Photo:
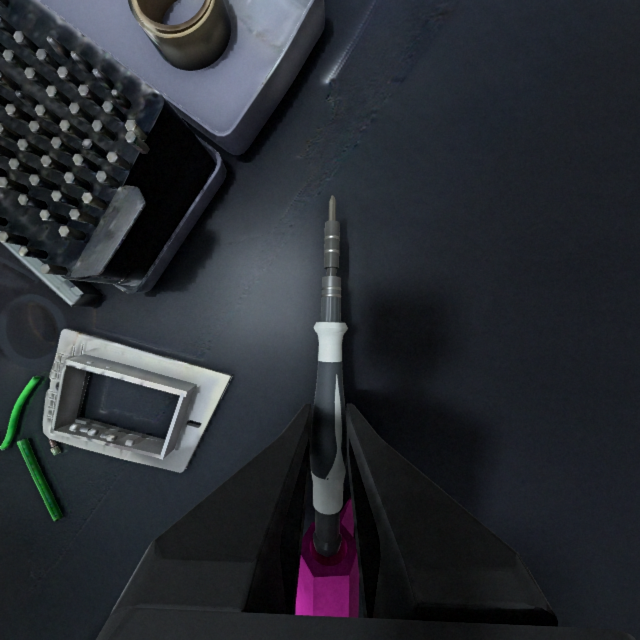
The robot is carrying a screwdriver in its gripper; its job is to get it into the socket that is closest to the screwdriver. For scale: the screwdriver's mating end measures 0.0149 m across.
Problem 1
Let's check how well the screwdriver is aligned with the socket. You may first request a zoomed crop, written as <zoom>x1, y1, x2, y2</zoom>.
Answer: <zoom>240, 410, 400, 570</zoom>
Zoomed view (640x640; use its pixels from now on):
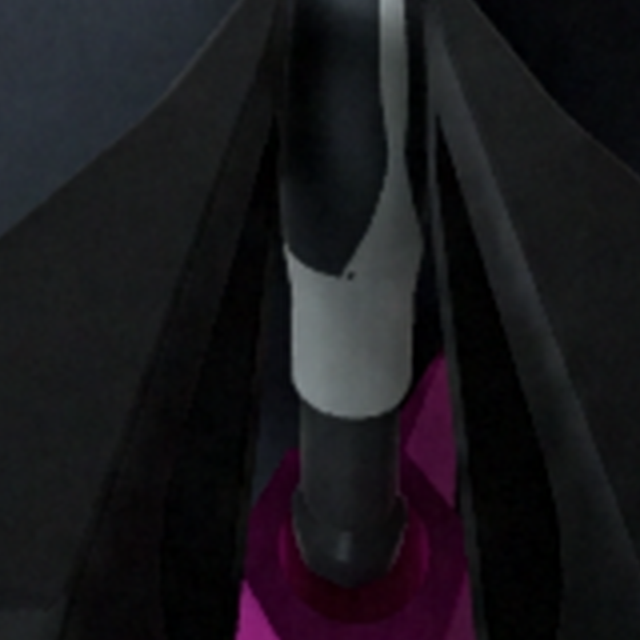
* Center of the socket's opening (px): [353, 543]
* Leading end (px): [348, 536]
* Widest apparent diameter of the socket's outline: 153 px
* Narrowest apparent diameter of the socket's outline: 145 px
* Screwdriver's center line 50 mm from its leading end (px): [355, 94]
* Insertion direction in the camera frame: [-0.01, 1.00, 0.04]
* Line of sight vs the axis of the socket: 44 degrees
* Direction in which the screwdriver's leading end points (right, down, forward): [-0.02, 1.00, -0.03]

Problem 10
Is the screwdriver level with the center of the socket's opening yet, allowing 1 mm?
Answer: Yes
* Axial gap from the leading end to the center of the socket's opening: 1 mm
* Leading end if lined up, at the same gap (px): [353, 538]
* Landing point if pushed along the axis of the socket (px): [348, 541]

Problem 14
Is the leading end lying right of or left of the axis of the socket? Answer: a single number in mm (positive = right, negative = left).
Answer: -1

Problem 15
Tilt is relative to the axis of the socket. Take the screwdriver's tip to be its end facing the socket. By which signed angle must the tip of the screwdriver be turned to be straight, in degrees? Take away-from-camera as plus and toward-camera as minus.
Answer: +4°

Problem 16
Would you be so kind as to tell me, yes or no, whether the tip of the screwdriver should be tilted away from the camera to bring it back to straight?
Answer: Yes

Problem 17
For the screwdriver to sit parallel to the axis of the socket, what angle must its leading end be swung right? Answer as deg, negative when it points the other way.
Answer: 0

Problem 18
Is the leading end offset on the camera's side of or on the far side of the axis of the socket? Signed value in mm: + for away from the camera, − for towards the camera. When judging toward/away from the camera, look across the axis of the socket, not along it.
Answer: 0
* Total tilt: 4 degrees
